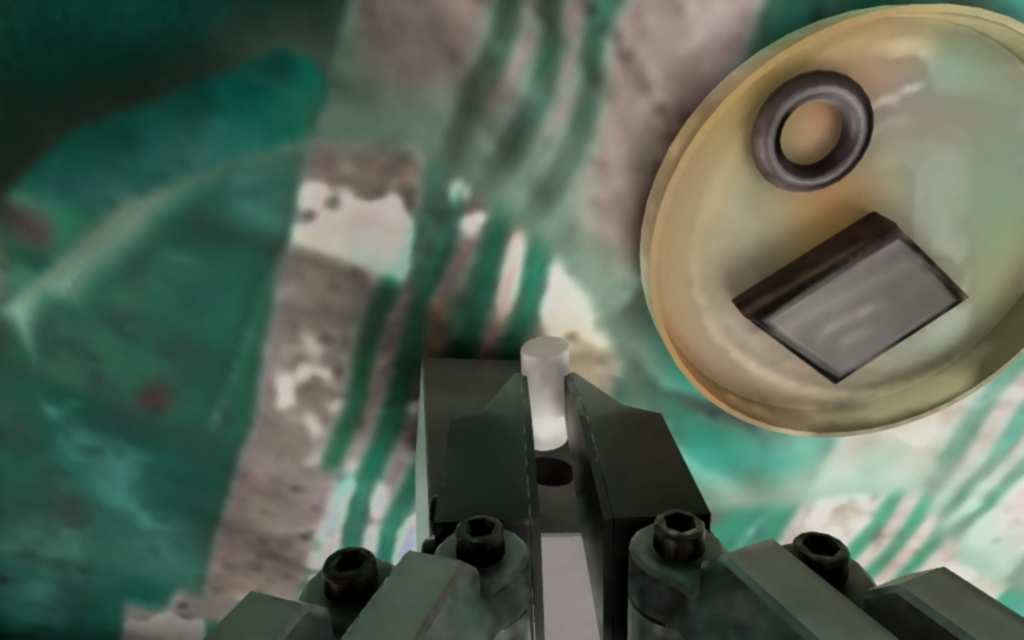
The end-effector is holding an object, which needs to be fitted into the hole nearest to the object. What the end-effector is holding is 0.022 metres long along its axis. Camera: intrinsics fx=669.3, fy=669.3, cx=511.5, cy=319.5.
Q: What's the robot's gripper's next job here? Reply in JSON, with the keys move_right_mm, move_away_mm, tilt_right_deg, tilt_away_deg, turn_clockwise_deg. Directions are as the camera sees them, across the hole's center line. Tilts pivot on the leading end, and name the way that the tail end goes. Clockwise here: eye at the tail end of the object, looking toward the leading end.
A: {"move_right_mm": 1.8, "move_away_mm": 2.9, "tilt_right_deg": 11, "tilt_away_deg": 3, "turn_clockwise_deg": 0}
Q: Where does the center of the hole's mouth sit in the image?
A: (548, 471)
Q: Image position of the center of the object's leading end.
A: (545, 439)
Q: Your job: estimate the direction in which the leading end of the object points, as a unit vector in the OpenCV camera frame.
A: [0.08, 0.89, 0.44]
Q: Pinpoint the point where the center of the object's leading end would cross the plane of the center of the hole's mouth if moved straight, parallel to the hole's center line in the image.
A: (539, 477)
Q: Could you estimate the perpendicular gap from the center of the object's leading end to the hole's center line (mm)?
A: 3.4
